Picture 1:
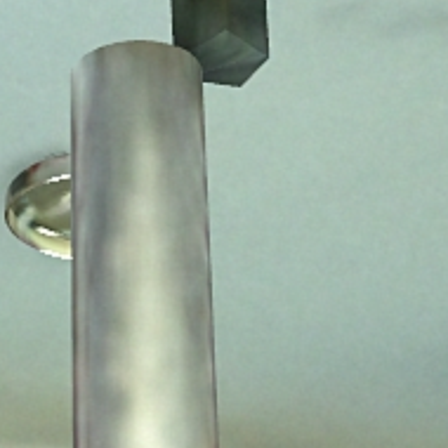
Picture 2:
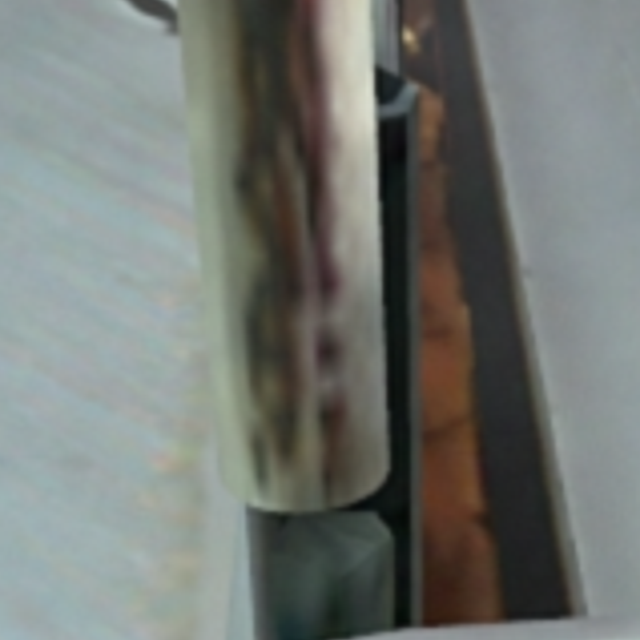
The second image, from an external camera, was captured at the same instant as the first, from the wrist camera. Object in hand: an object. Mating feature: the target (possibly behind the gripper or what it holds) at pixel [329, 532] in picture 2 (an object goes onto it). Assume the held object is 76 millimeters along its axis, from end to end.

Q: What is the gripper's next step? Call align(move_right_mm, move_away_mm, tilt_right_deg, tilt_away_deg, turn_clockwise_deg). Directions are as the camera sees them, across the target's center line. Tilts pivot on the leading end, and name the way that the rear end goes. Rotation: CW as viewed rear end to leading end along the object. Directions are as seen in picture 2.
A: align(1.6, -7.8, 1, 2, 0)
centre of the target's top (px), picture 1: (221, 66)
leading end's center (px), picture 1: (135, 77)
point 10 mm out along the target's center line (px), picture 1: (223, 161)
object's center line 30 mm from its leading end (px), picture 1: (143, 379)
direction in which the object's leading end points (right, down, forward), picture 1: [0.00, -0.94, 0.34]
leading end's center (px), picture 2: (304, 468)
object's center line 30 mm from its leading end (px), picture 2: (279, 74)
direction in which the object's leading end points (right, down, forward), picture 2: [-0.02, 0.86, 0.52]
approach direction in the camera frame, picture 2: [-0.03, 0.87, 0.49]
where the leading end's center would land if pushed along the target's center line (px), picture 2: (305, 479)
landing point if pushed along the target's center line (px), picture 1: (135, 68)
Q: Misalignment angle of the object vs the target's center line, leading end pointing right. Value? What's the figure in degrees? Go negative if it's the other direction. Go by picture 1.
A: -1
